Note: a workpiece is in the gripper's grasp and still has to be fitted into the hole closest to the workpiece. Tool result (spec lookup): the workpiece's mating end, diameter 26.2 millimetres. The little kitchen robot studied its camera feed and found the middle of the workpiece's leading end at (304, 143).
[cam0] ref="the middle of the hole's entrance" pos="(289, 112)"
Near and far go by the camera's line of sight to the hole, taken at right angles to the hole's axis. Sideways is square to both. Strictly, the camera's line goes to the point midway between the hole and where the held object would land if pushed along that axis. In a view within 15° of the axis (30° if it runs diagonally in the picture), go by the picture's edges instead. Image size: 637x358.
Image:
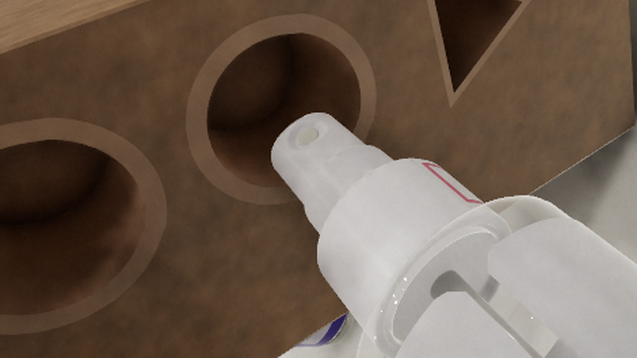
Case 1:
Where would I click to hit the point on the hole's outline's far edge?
(340, 154)

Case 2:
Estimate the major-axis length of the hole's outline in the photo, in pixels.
164

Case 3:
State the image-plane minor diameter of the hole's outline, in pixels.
142

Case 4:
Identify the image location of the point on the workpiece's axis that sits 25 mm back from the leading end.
(376, 216)

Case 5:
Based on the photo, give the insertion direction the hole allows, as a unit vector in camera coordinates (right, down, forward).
[-0.56, -0.31, 0.77]

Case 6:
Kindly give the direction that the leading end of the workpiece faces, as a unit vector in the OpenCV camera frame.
[-0.61, -0.46, 0.64]

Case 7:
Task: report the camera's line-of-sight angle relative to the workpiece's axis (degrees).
43

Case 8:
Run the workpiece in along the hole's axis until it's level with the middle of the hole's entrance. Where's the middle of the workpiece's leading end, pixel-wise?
(295, 135)

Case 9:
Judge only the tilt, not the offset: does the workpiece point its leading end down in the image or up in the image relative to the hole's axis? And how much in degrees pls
4 degrees up

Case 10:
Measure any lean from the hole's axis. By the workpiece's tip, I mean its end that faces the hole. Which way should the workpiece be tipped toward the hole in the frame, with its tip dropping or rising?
dropping

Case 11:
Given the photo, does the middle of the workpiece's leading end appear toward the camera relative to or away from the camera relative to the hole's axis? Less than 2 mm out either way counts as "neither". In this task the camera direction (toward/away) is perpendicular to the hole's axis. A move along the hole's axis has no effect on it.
away

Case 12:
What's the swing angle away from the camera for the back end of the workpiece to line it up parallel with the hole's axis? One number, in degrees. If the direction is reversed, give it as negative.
-11

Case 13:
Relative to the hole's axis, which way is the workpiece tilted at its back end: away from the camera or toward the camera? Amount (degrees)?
11 degrees away
